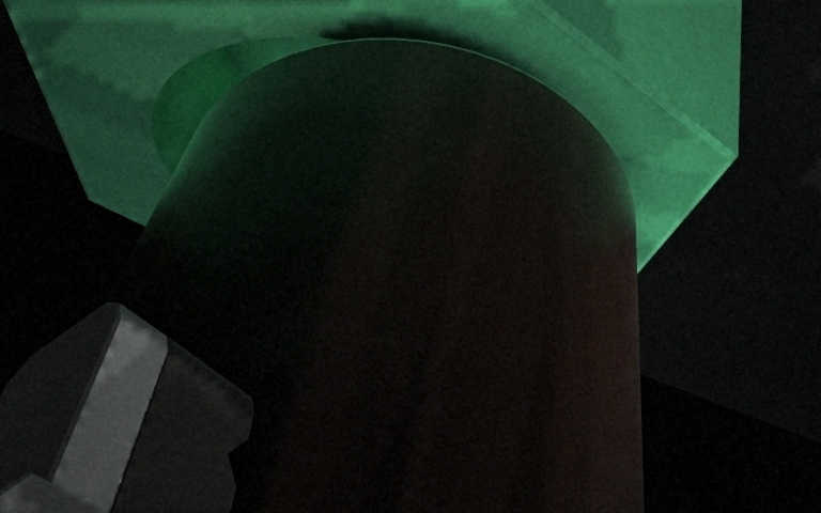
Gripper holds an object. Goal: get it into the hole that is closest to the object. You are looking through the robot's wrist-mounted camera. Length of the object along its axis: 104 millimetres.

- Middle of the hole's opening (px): (353, 184)
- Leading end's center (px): (402, 229)
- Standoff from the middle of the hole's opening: 14 mm
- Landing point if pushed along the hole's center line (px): (417, 167)
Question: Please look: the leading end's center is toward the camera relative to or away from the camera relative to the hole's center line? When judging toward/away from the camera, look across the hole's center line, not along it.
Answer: Toward
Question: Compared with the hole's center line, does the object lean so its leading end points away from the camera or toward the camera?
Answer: Away
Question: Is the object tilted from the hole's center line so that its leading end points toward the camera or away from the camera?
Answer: Away
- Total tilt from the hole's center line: 15 deg
